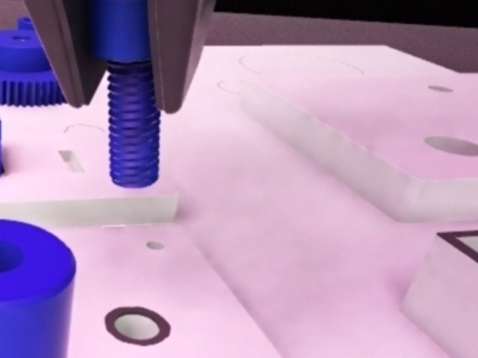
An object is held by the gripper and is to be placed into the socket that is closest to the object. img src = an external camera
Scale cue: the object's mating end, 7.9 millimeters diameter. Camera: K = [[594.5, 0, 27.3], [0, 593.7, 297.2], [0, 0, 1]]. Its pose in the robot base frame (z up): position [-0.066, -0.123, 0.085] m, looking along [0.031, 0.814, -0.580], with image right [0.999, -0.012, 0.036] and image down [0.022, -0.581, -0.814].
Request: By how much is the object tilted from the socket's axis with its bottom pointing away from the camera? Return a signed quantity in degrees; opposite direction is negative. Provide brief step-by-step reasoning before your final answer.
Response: Bottom at (133, 177)
20 mm back along its center line: (134, 48)
If it were straight, that would be at (153, 47)
The difference has a component of 2.0 px closer to the camera
At about 1.64 px/mm, that's 2.0 / 1.64 = 1.2 mm
Its top leans asin(1.2 / 20) = 3° that way, so its bottom points farther from the camera
So: 3
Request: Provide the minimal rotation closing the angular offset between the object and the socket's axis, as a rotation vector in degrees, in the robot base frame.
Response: [-2, 8, 0]
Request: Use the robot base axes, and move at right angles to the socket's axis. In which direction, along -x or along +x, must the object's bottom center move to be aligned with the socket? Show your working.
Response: Move right ≈ 4.7 mm, along [0.97, -0.24, 0.00]
Move farther from the camera ≈ 1.4 mm, along [0.24, 0.97, 0.00]
x: 4.7 × 0.97 + 1.4 × 0.24 = 4.9 mm
So: +x
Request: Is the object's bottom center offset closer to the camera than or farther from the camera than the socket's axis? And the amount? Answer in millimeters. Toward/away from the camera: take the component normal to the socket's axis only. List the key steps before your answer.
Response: Bottom at (133, 177), socket at (136, 325)
Gap along the axis ≈ 30.6 mm
Pushed straight in, it lands at (111, 325)
Its miss has a component of 4.3 px closer to the camera
Scale that way ≈ 3.13 px/mm
Offset = 4.3 / 3.13 = 1.4 mm
So: Closer, 1.4 mm
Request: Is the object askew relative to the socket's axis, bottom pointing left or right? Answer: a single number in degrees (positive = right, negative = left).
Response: 7
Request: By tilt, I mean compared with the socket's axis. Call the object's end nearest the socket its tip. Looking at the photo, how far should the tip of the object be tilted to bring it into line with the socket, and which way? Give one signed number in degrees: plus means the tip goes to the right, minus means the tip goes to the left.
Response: -7°
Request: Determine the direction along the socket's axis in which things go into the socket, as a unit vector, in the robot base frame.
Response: [0.00, 0.00, -1.00]
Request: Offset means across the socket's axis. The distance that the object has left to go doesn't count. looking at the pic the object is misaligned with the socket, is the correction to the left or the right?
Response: to the right
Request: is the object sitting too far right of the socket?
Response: no
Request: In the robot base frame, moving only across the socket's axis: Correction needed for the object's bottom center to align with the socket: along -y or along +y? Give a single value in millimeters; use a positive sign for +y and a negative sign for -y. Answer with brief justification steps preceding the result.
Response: Move right ≈ 4.7 mm, along [0.97, -0.24, 0.00]
Move farther from the camera ≈ 1.4 mm, along [0.24, 0.97, 0.00]
y: 4.7 × -0.24 + 1.4 × 0.97 = 0.2 mm
So: 0.2
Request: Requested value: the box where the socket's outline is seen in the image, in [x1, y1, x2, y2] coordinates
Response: [114, 311, 159, 339]
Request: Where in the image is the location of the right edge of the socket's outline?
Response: (160, 329)
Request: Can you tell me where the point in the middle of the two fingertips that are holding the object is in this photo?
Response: (129, 84)
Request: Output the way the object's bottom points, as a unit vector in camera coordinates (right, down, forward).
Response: [0.10, 0.79, 0.60]
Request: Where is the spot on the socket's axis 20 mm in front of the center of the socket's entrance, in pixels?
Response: (153, 234)
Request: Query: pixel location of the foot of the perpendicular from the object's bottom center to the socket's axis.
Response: (163, 177)
